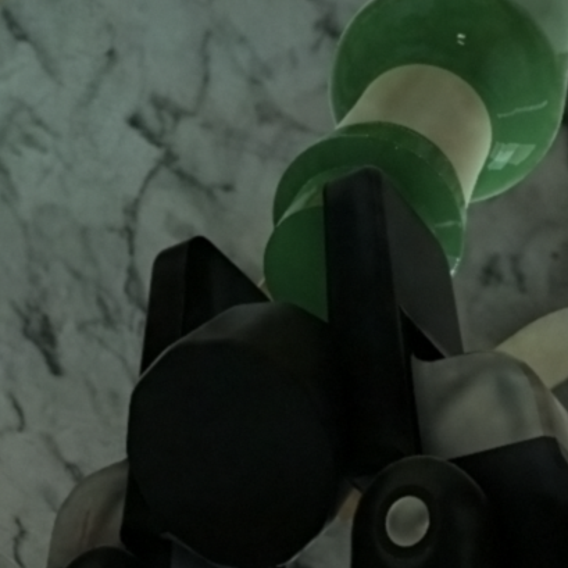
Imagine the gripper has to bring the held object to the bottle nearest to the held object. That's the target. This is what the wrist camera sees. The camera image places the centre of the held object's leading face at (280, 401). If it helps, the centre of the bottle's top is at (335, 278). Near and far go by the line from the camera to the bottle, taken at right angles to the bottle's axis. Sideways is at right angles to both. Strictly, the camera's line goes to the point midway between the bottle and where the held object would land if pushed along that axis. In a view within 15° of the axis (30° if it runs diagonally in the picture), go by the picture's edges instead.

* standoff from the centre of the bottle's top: 22 mm
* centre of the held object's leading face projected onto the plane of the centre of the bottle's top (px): (335, 301)
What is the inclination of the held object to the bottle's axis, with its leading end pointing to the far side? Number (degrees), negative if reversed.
+10
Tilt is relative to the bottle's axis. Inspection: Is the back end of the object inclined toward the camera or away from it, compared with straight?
The back end is inclined 10° toward the camera.
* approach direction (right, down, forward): [0.36, -0.26, 0.89]
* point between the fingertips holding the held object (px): (298, 246)
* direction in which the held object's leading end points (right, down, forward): [0.41, -0.04, 0.91]
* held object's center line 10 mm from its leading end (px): (243, 438)
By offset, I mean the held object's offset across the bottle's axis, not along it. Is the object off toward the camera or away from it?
away
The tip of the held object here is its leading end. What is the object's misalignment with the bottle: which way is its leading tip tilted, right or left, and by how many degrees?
Right, 8 degrees
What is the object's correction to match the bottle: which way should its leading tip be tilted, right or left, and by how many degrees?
Left, 8 degrees
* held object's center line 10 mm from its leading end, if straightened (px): (248, 459)
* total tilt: 13 degrees
